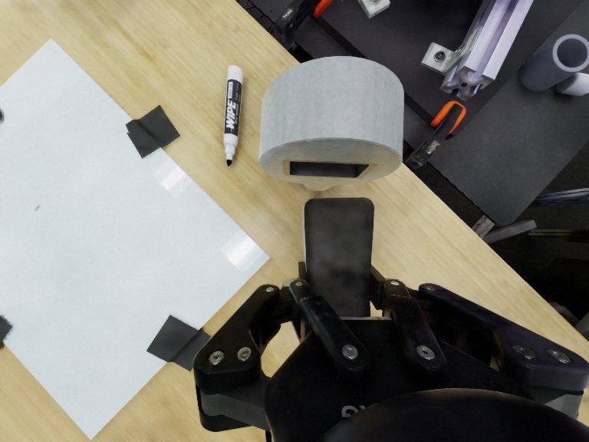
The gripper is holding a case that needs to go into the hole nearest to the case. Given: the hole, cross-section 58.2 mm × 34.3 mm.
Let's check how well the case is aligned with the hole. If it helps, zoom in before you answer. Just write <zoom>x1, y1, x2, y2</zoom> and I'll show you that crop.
<zoom>200, 100, 480, 380</zoom>
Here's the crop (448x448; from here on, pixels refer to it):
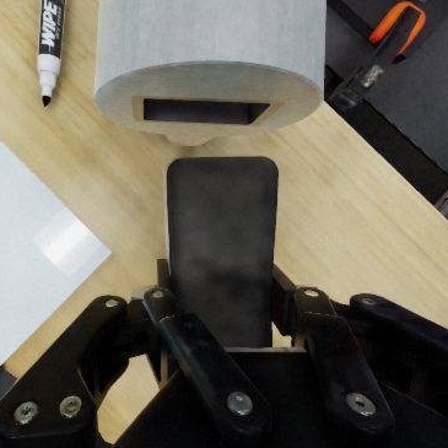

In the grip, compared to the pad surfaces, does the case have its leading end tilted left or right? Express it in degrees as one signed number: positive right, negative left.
0

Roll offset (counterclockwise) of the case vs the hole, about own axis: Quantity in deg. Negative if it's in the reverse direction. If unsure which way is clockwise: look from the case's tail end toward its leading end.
0

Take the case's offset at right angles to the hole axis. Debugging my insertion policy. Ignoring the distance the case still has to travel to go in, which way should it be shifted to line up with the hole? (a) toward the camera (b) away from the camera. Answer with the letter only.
a

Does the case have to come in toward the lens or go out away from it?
in

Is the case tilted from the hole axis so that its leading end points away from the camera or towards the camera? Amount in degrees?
Towards, 8°

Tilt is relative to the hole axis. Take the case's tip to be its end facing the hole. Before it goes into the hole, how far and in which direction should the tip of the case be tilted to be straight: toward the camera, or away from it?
8° away from the camera

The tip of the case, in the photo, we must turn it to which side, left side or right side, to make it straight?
right

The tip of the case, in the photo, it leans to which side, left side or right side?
left
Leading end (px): (216, 156)
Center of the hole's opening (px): (201, 113)
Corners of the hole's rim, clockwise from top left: (140, 98), (274, 103), (249, 124), (144, 120)
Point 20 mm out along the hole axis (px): (199, 153)
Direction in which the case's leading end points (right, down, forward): [-0.01, -1.00, -0.09]

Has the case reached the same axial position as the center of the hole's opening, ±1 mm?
No
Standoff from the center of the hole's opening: 20 mm
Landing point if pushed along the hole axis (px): (218, 115)
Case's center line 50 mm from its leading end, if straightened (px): (212, 256)
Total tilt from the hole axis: 8°
